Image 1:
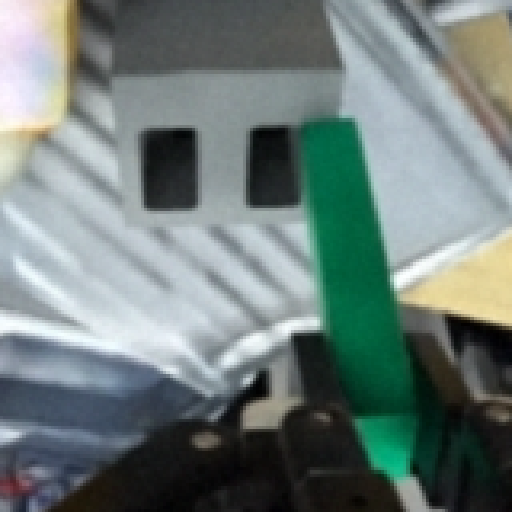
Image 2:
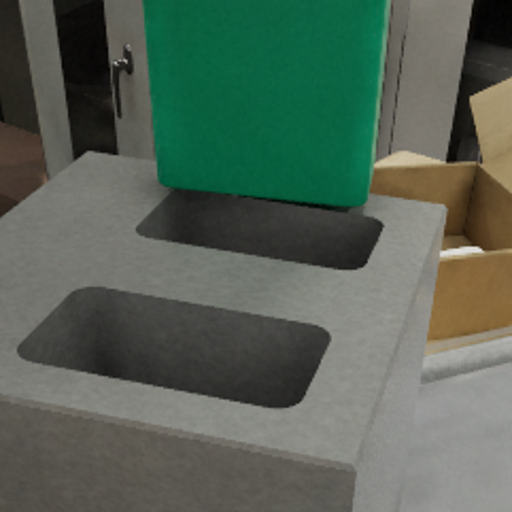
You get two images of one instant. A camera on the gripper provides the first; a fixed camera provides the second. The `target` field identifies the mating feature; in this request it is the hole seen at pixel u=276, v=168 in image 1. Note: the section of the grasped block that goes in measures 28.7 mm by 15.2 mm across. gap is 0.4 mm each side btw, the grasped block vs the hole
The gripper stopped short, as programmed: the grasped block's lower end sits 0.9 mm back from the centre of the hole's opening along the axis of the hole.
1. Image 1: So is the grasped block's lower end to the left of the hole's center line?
no
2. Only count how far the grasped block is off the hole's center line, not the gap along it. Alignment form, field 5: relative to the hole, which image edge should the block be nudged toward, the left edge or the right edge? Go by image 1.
Left edge
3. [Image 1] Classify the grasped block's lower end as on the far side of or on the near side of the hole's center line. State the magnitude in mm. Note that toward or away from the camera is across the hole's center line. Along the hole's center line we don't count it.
near side, 0.1 mm
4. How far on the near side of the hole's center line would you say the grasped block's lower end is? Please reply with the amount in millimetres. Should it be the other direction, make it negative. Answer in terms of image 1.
0.1
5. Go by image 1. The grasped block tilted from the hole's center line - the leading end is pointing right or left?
right
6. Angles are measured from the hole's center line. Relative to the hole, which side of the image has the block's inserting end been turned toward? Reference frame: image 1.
Right
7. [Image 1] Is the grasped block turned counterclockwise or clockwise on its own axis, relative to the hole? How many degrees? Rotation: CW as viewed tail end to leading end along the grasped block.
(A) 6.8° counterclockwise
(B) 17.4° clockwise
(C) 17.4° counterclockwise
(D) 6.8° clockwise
A
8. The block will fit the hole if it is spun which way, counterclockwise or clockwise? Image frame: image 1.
clockwise
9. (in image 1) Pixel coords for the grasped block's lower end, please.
(329, 160)
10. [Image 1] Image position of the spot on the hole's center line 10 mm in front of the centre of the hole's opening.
(280, 193)
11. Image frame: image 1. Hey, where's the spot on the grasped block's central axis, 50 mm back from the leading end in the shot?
(353, 302)
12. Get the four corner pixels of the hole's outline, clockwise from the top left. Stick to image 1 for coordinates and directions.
(249, 126), (309, 125), (300, 207), (245, 208)
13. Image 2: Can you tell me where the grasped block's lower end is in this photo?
(268, 175)
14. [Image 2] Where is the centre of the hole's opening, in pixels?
(262, 226)
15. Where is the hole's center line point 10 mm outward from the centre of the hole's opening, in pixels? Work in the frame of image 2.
(262, 146)
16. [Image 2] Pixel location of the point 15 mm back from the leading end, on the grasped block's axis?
(269, 58)
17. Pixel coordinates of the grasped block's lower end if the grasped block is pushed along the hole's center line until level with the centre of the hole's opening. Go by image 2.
(268, 181)
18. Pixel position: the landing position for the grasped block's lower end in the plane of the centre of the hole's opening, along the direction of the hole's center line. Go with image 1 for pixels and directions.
(328, 158)
